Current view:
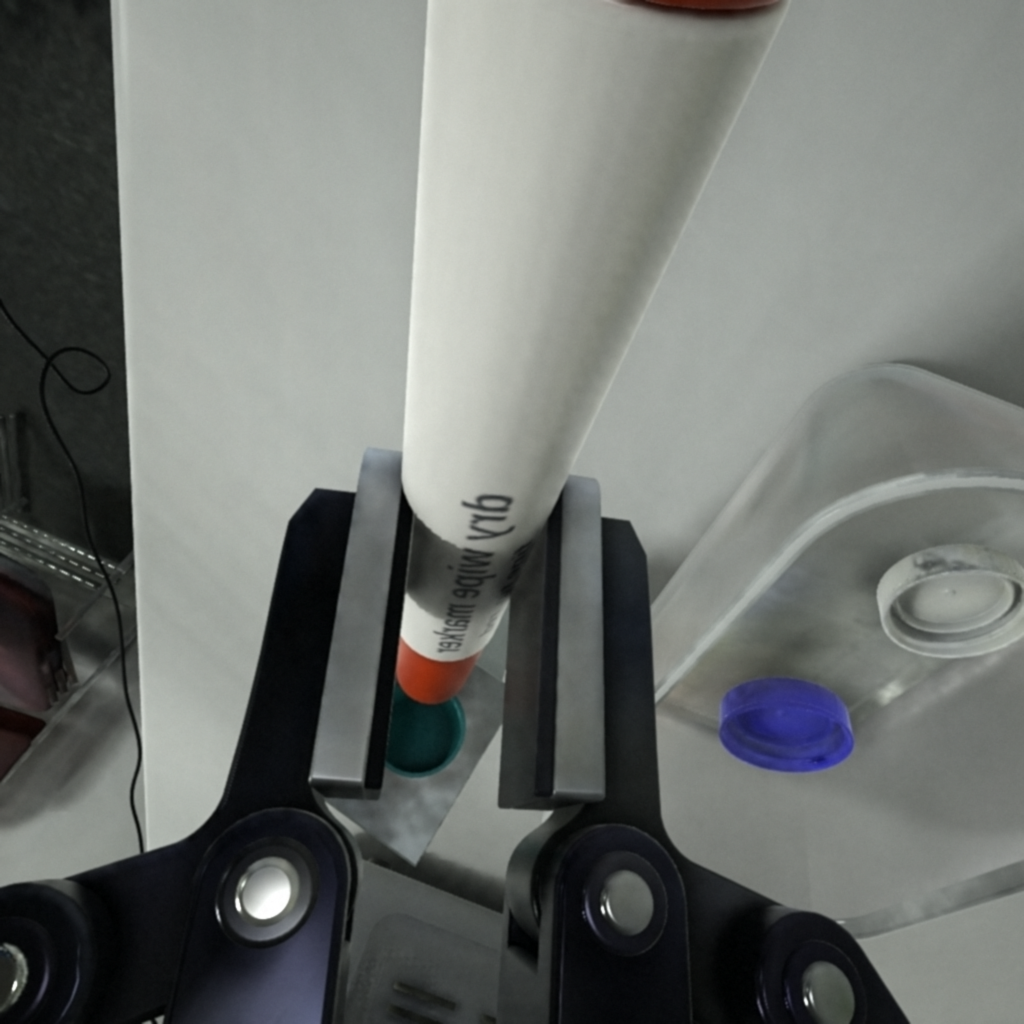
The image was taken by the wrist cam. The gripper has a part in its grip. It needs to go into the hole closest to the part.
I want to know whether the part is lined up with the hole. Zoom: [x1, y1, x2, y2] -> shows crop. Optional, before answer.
[320, 540, 610, 830]
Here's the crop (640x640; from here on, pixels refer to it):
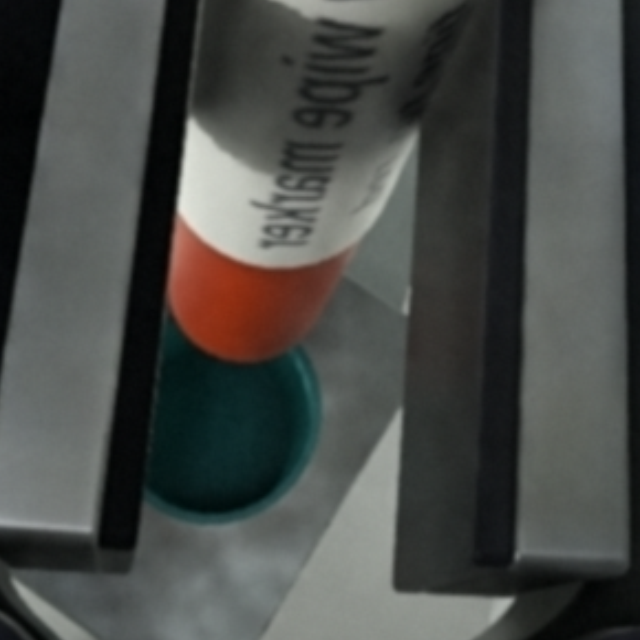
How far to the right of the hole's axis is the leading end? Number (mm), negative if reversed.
2.1
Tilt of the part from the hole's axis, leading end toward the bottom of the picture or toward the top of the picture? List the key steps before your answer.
Leading end at (247, 283)
50 mm back along its center line: (299, 80)
If it were straight, that would be at (301, 122)
The difference has a component of 42.6 px toward the top of the picture
At about 14.01 px/mm, that's 42.6 / 14.01 = 3.0 mm
Its back end leans asin(3.0 / 50) = 3° that way, so its leading end points toward the bottom of the picture
So: Down
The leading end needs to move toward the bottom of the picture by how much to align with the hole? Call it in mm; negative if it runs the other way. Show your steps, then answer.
Leading end at (247, 283), hole at (216, 410)
Gap along the axis ≈ 3.5 mm
Pushed straight in, it lands at (245, 291)
Its miss has a component of 119.8 px toward the top of the picture
Scale that way ≈ 10.4 px/mm
Offset = 119.8 / 10.4 = 11.5 mm
So: 11.5
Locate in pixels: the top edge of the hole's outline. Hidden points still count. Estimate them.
(222, 312)
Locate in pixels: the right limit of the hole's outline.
(312, 412)
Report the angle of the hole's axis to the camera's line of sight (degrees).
8 degrees
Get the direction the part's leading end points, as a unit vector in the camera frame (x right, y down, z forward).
[-0.18, 0.49, 0.85]
